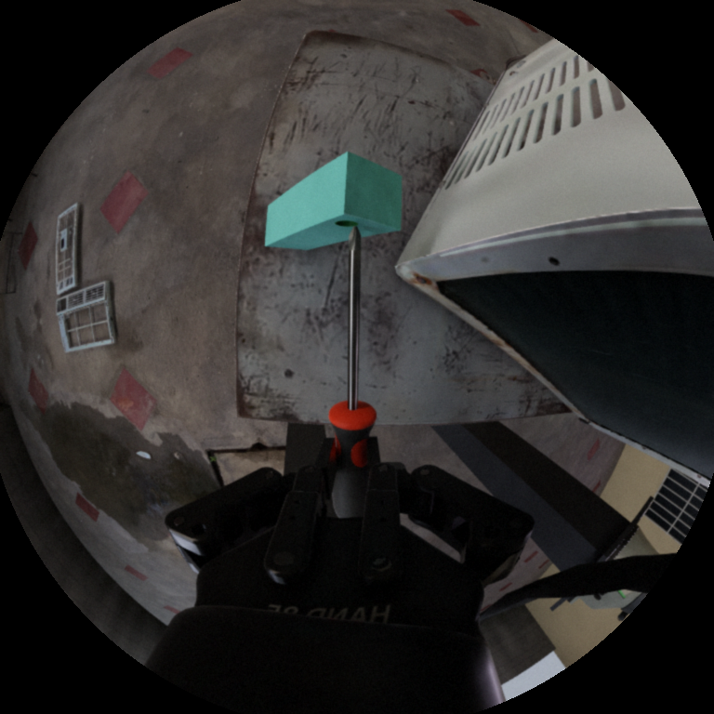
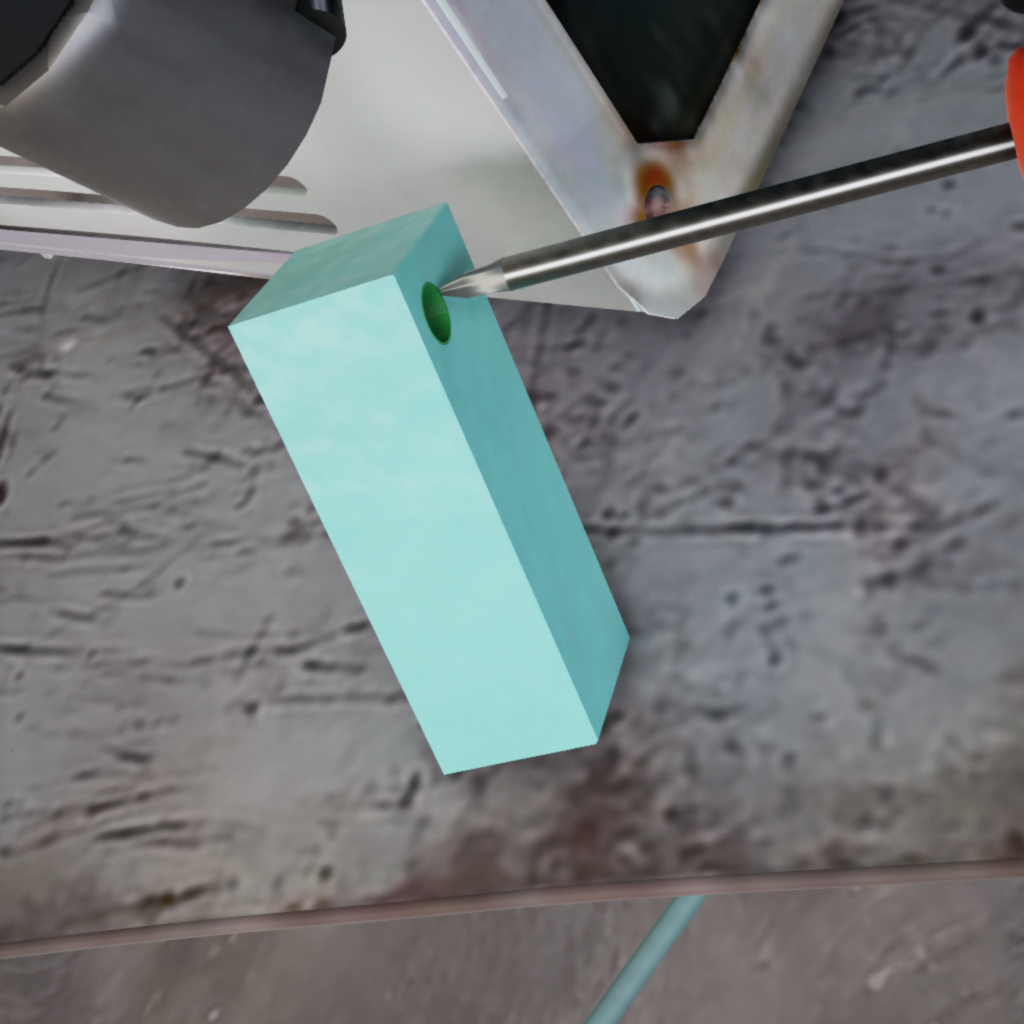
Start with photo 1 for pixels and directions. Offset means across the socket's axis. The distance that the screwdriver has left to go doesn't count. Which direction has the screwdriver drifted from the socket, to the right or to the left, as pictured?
It has drifted to the right.
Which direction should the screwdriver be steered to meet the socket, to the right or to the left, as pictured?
It should be steered to the left.
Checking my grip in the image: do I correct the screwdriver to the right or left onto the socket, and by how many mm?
Left, 4.2 mm
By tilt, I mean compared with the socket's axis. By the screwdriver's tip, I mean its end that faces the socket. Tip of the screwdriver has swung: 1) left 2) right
1
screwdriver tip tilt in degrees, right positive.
-2
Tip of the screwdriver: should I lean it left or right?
Right.
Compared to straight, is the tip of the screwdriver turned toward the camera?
Yes
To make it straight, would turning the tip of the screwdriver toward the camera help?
No
